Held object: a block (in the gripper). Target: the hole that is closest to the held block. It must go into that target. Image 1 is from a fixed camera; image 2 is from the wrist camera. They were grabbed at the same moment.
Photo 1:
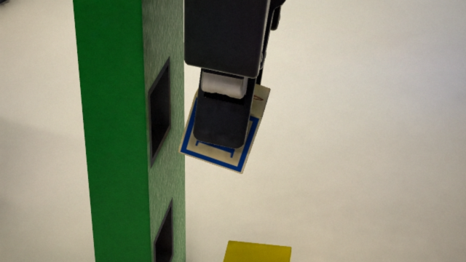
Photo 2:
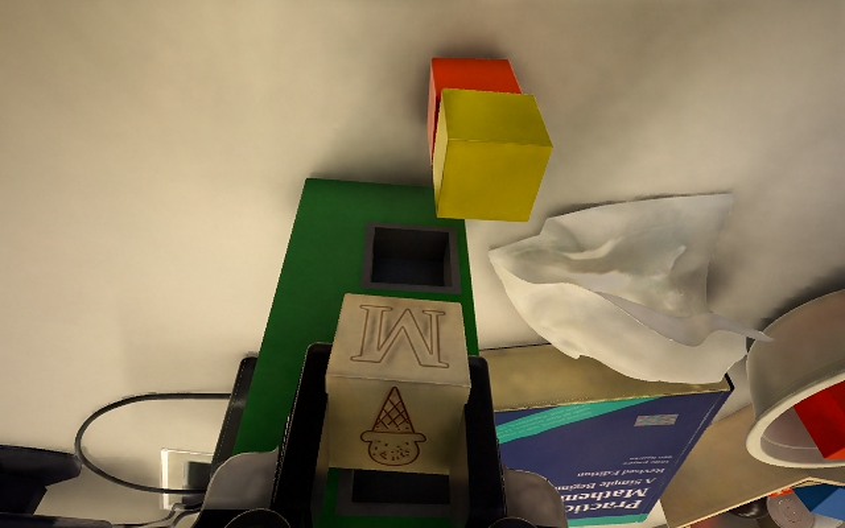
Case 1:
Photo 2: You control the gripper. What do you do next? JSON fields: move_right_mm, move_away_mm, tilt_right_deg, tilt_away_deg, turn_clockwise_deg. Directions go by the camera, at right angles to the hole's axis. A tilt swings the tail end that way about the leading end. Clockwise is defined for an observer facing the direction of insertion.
{"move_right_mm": 5.6, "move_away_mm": 0.3, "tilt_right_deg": 1, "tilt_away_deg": -14, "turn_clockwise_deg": -2}
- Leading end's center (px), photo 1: [193, 109]
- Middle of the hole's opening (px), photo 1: [160, 111]
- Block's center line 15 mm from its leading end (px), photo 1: [225, 120]
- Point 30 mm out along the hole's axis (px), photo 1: [228, 118]
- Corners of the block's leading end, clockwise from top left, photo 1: [208, 66], [192, 122], [177, 152], [194, 94]
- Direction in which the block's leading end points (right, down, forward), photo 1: [-0.95, -0.32, 0.01]
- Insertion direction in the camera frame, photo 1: [-0.99, -0.10, 0.13]
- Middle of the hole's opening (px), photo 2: [409, 446]
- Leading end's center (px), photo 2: [392, 421]
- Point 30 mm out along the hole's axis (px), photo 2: [419, 392]
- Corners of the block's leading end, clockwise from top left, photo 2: [342, 376], [446, 384], [452, 476], [324, 468]
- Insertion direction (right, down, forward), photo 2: [-0.10, 0.69, 0.71]
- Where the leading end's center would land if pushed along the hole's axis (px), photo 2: [389, 443]
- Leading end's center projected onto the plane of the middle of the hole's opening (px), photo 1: [163, 106]
